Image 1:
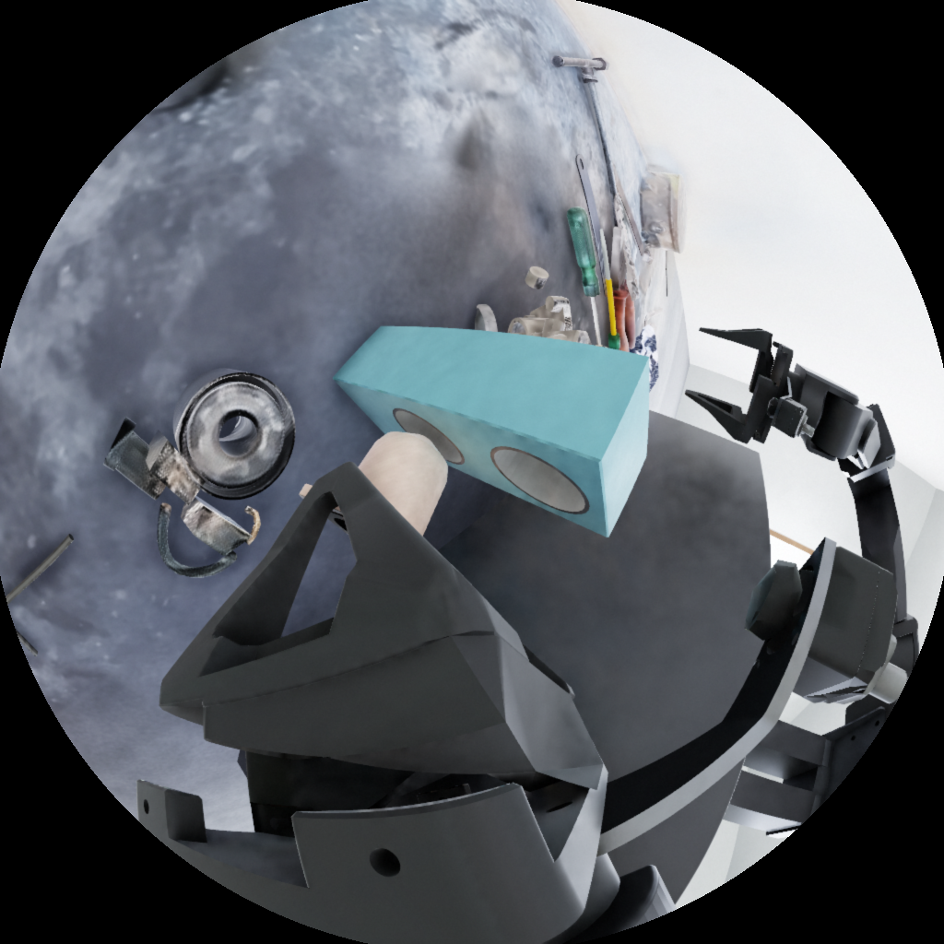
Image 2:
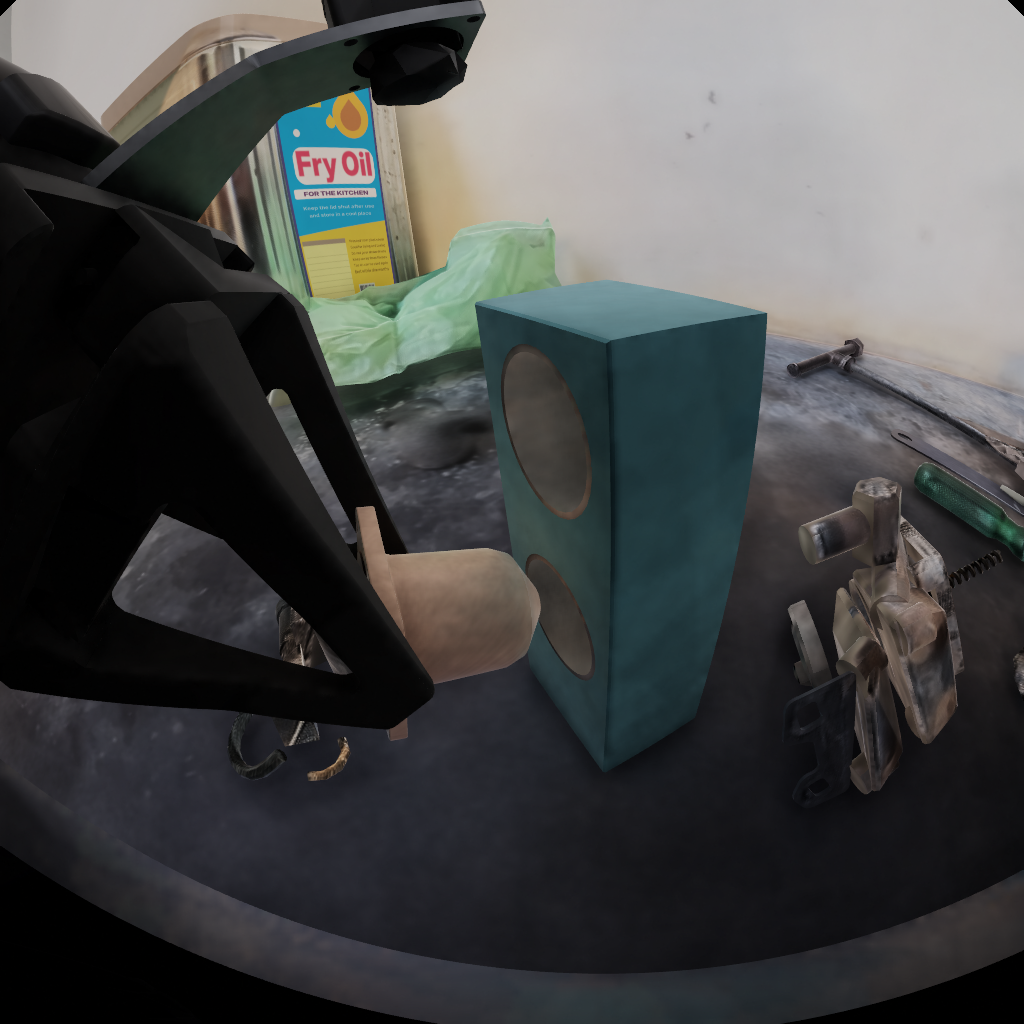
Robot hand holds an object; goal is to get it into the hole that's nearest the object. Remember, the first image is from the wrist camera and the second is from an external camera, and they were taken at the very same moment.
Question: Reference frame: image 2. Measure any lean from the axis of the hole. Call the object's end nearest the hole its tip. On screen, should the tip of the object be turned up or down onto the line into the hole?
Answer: up
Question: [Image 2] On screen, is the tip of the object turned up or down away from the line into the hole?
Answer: down
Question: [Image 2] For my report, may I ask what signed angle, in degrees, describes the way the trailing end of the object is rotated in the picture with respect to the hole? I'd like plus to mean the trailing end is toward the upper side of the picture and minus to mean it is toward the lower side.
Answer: +13°
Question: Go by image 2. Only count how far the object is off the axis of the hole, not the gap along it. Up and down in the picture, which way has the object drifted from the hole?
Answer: Up
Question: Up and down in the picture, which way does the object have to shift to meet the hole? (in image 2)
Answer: Down
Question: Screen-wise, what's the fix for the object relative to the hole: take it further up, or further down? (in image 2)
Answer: Take it further down on the screen.
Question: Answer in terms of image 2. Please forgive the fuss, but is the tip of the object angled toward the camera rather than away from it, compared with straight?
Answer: No
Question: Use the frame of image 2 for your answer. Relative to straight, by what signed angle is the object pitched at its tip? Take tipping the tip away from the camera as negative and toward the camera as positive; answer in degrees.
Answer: -8°
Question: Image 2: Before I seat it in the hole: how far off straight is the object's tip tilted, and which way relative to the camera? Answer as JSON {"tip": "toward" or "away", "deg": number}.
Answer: {"tip": "away", "deg": 8}
